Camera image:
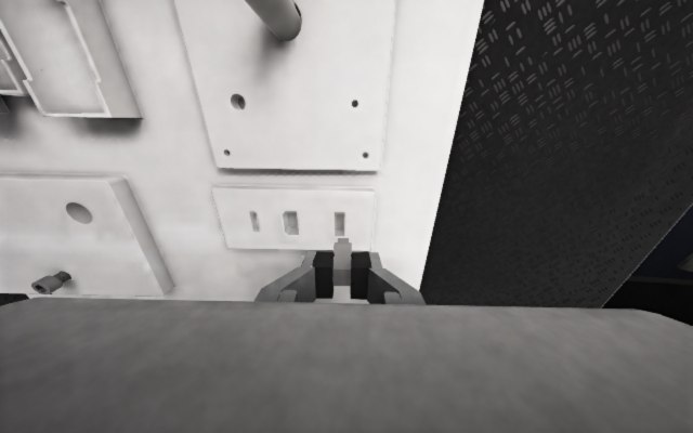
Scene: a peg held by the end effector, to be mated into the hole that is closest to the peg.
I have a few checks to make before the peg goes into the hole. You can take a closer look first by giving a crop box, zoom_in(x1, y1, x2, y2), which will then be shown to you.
zoom_in(290, 210, 400, 320)
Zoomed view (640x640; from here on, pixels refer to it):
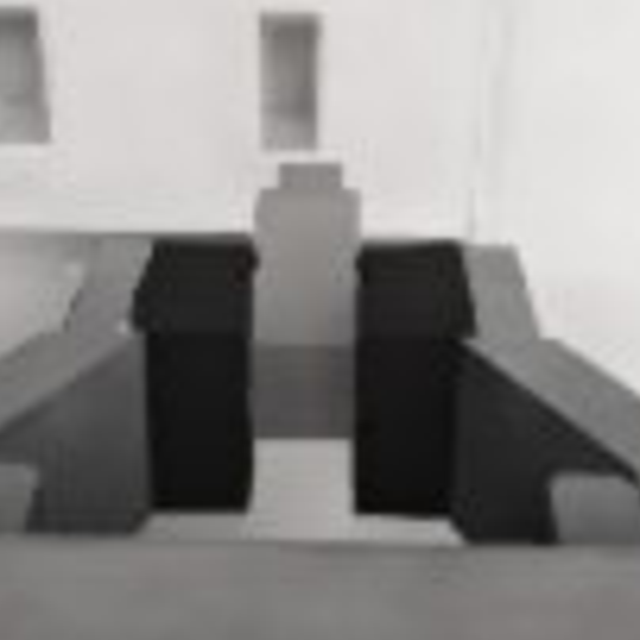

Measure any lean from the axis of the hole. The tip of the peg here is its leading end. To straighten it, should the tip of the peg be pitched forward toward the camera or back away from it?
The tip should be pitched forward toward the camera.

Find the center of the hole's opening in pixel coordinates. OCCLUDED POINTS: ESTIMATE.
[288, 84]

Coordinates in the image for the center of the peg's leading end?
[310, 242]

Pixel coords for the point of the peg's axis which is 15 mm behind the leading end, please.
[306, 322]

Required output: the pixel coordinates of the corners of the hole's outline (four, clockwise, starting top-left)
[257, 12], [320, 13], [318, 153], [259, 152]

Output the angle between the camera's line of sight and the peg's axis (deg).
29

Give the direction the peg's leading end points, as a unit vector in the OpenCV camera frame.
[0.01, -0.33, 0.94]

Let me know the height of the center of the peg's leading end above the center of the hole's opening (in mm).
35.3

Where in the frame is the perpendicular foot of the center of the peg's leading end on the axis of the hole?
[274, 241]

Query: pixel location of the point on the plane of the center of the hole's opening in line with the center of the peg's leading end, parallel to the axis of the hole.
[317, 85]

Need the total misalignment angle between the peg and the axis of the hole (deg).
6
